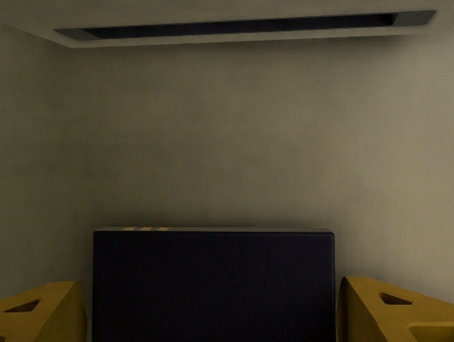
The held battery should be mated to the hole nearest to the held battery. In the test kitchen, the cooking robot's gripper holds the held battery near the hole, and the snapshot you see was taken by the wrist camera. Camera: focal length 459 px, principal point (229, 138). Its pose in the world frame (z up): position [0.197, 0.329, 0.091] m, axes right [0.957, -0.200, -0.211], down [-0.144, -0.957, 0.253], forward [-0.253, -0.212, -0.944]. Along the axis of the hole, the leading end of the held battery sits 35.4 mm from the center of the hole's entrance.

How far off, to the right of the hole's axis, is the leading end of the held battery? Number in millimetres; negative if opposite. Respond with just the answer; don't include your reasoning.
-3.2
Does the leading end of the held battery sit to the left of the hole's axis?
yes
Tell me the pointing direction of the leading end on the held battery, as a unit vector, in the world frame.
[0.13, 0.95, -0.30]
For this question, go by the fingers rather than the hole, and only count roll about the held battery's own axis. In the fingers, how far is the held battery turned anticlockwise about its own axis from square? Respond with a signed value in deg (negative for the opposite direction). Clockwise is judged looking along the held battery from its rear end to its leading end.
5
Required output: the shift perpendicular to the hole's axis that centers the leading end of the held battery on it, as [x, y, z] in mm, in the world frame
[8.7, 3.8, 19.0]
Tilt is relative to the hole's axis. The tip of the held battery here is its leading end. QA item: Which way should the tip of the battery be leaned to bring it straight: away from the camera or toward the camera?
The tip should be leaned 2° toward the camera.
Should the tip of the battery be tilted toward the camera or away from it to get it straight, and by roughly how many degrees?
Toward the camera, 2°
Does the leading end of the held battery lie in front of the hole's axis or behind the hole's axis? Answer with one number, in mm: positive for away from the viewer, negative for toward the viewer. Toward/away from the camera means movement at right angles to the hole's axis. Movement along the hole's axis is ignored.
21.0
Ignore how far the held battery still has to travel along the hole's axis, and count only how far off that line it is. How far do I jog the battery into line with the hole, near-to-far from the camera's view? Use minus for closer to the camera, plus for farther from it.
-21.0 mm
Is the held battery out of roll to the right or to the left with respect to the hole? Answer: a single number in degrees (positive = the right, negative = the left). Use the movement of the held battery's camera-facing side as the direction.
9
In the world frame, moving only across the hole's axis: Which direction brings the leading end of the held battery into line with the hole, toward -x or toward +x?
+x
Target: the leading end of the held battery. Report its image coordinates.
(213, 228)
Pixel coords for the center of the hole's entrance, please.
(232, 27)
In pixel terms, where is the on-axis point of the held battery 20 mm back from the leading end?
(213, 330)
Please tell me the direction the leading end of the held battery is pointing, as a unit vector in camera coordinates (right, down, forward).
[0.00, -1.00, 0.05]
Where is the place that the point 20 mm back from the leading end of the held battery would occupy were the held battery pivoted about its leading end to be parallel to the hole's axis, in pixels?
(212, 328)
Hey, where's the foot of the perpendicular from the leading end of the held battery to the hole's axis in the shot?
(230, 254)
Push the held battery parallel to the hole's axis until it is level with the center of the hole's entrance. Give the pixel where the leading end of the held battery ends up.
(214, 52)
